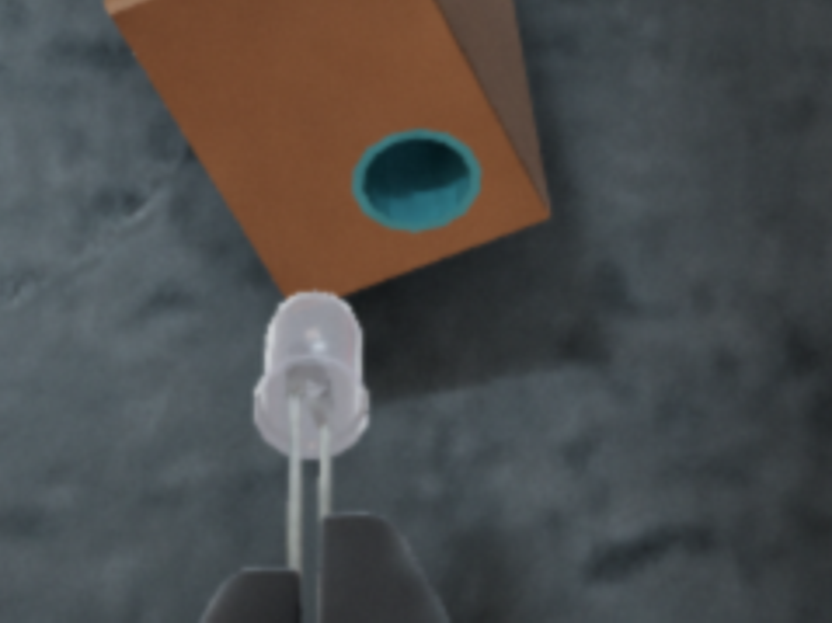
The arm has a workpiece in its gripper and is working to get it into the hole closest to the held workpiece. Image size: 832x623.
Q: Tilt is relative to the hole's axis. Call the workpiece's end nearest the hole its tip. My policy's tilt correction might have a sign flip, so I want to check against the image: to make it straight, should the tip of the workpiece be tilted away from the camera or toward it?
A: The tip should be tilted toward the camera.
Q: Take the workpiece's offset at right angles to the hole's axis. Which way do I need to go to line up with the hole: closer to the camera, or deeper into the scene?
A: Deeper into the scene.
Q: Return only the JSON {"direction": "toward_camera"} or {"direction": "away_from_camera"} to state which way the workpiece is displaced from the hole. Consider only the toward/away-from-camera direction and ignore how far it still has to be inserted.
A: {"direction": "toward_camera"}
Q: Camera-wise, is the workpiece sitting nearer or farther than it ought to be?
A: nearer
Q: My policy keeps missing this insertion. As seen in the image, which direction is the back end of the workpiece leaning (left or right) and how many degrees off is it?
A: Left, 3 degrees
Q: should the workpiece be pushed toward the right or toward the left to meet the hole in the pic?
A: toward the right
